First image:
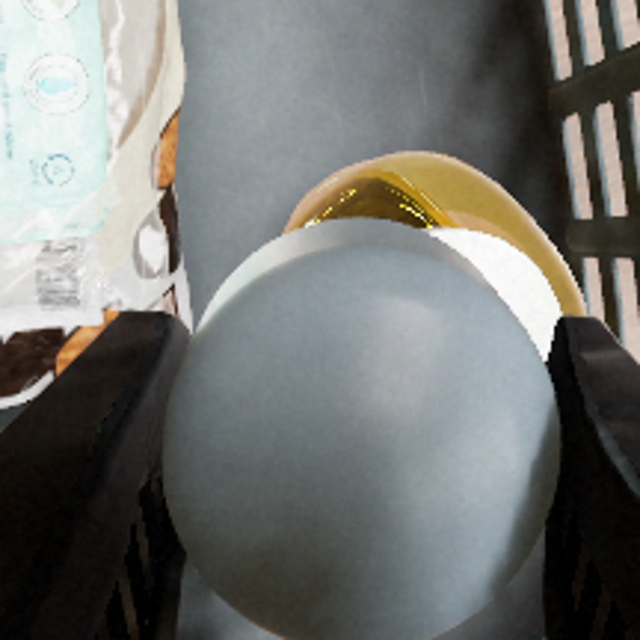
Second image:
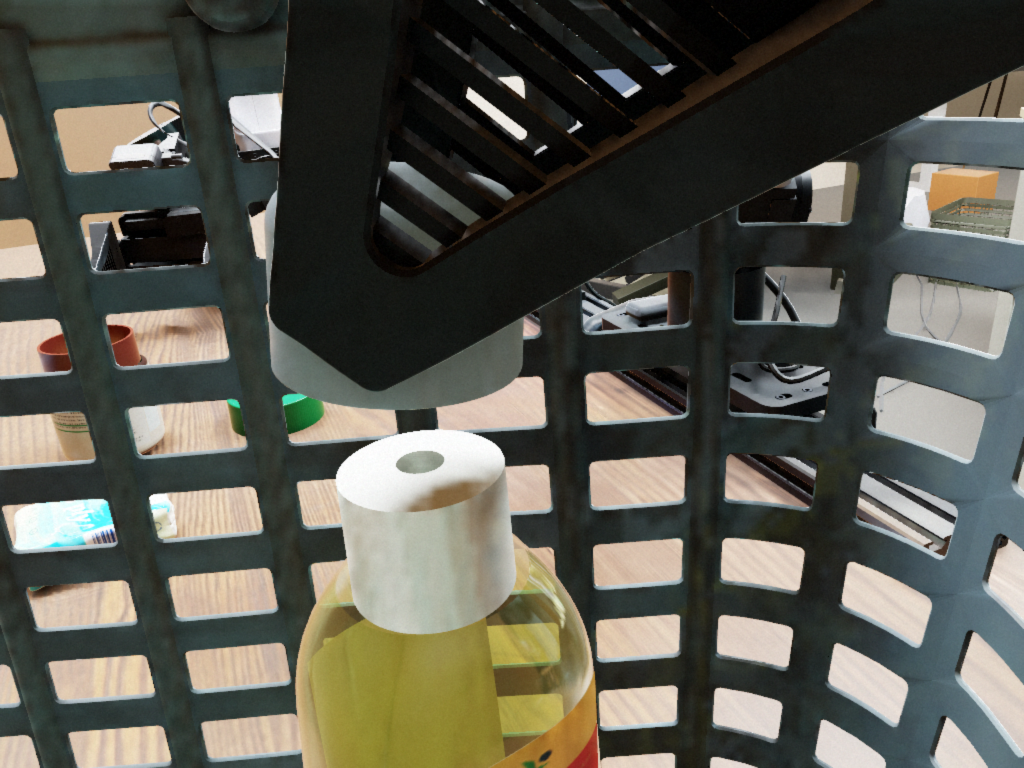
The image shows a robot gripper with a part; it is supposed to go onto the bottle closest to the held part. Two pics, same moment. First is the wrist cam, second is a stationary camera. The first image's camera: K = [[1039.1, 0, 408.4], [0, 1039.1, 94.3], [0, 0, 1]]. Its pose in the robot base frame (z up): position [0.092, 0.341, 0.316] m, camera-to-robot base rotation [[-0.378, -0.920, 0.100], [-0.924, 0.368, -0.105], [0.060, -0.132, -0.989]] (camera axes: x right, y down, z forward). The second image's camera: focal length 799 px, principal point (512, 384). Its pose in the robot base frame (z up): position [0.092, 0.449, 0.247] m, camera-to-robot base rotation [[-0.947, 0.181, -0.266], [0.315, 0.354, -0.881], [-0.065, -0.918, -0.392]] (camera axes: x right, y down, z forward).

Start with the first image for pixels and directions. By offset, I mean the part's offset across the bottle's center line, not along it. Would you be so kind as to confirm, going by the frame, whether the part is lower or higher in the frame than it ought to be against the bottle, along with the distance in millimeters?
Lower, 1.9 mm
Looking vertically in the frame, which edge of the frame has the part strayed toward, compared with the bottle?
The bottom edge
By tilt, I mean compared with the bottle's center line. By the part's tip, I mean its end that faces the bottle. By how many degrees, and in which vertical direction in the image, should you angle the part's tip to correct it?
6° down
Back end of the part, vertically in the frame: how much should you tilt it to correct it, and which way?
6°, up
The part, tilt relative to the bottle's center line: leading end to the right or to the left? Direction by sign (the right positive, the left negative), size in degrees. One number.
-1
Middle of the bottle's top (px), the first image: (455, 342)
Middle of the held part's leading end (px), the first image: (357, 385)
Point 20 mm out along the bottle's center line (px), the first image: (475, 362)
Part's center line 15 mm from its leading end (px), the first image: (361, 429)
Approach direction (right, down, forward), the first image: [-0.06, 0.13, 0.99]
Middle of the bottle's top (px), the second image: (420, 462)
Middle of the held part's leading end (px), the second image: (399, 359)
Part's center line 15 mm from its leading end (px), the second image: (398, 252)
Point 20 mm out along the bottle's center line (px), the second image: (405, 348)
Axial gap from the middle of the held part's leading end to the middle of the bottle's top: 22.9 mm
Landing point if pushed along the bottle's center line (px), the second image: (418, 502)
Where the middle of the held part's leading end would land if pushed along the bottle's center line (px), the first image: (355, 358)
